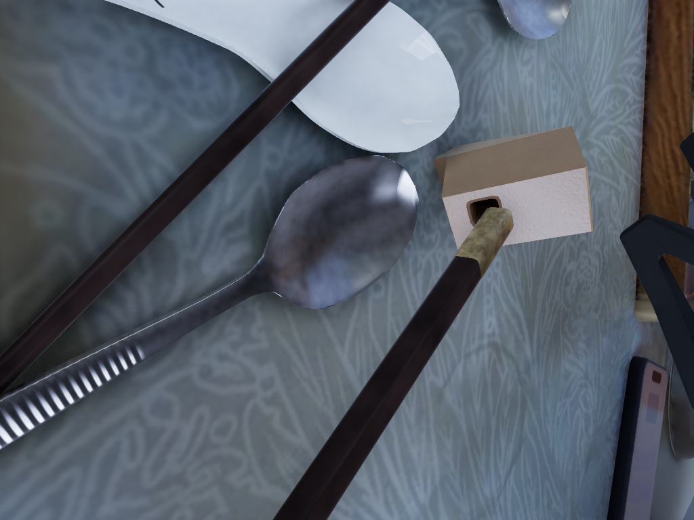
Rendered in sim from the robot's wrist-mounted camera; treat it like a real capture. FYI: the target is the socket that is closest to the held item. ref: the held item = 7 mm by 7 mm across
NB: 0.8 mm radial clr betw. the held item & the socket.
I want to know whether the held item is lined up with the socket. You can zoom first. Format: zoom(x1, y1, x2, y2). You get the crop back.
zoom(440, 140, 620, 320)
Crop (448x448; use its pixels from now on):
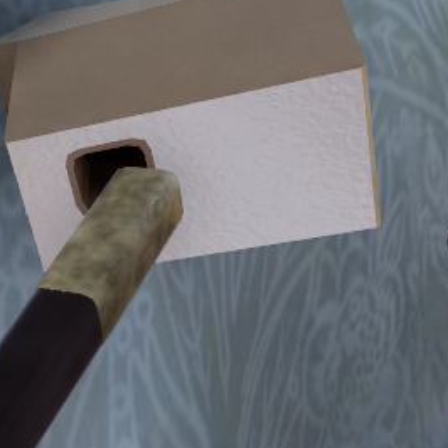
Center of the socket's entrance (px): (112, 178)
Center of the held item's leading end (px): (153, 189)
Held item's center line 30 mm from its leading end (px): (32, 371)
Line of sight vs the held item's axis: 42°
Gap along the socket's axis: 14 mm
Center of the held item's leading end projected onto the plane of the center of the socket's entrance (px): (149, 124)
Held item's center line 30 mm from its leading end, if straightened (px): (162, 370)
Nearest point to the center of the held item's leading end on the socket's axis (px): (112, 245)
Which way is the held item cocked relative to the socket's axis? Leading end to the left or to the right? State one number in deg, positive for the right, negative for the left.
23
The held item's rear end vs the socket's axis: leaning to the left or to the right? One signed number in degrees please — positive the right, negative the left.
-23
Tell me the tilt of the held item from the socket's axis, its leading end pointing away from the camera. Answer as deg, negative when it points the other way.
-5
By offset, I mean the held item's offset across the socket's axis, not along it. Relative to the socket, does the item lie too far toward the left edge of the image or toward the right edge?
It lies too far toward the right edge.
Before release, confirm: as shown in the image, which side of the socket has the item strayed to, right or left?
Right
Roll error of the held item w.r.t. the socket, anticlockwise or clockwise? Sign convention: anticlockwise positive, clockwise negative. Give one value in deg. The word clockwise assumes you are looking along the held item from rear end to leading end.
-3
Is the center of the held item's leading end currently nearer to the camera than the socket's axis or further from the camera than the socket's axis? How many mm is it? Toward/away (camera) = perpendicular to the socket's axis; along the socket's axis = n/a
Nearer, 7 mm
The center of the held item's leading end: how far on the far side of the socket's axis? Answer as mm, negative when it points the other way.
-7
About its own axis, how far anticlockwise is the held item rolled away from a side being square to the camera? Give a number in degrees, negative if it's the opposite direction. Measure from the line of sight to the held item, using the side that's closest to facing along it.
33
